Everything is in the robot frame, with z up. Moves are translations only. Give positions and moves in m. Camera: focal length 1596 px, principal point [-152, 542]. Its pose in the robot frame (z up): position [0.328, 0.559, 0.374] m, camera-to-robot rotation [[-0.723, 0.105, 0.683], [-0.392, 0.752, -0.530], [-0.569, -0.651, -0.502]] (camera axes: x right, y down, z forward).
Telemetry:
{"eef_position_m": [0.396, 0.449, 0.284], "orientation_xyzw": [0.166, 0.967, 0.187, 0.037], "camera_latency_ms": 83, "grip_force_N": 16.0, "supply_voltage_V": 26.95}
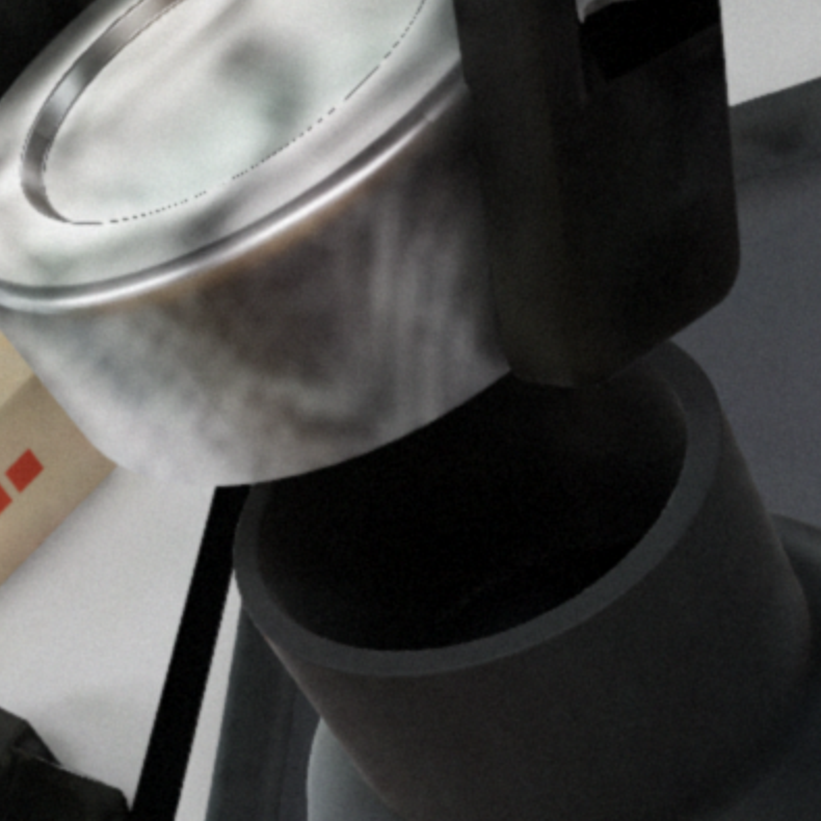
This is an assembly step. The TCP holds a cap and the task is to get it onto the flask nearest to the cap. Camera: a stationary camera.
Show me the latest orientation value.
[0.166, 0.967, 0.187, 0.037]
